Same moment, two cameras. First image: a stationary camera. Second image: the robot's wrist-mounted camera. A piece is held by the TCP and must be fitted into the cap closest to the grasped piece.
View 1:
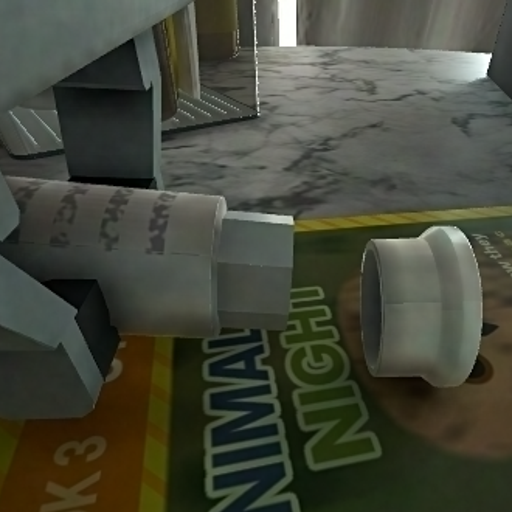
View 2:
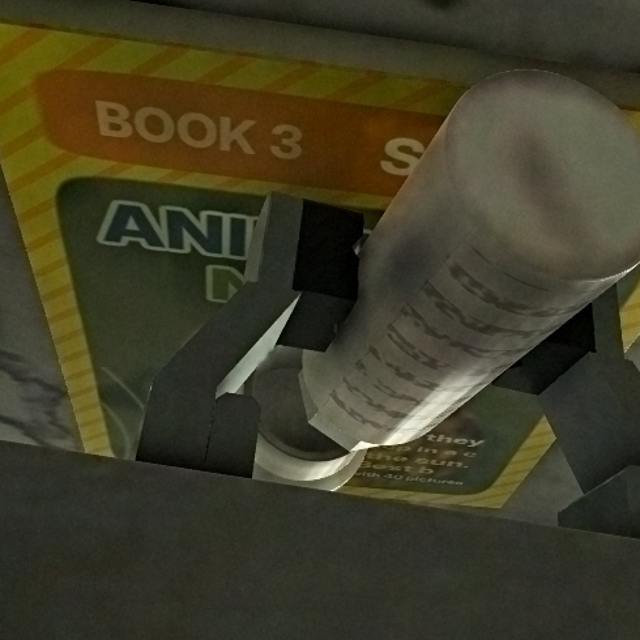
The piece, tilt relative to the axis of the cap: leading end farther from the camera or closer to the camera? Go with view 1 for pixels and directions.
Farther
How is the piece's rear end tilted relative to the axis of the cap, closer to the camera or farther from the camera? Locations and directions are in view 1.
Closer
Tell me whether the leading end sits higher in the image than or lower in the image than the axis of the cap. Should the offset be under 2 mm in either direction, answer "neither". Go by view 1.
Higher
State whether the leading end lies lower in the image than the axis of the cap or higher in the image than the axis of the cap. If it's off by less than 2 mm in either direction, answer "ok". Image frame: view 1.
Higher
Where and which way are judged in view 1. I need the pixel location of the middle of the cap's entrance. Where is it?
(369, 308)
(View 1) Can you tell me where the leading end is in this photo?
(289, 273)
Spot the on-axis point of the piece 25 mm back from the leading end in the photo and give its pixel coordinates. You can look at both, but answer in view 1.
(164, 264)
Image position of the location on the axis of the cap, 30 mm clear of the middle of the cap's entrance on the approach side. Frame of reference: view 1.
(227, 311)
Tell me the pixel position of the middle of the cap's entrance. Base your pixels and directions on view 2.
(312, 393)
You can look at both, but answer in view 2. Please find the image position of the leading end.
(358, 389)
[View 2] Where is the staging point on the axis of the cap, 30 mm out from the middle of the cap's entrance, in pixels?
(356, 324)
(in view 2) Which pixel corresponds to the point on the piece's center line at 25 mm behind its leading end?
(400, 343)
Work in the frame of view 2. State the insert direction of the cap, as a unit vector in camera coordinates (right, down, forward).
[-0.34, 0.58, 0.74]
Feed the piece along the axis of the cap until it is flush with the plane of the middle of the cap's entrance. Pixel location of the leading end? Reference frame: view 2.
(333, 424)
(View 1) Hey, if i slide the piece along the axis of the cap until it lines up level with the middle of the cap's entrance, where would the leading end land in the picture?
(369, 272)
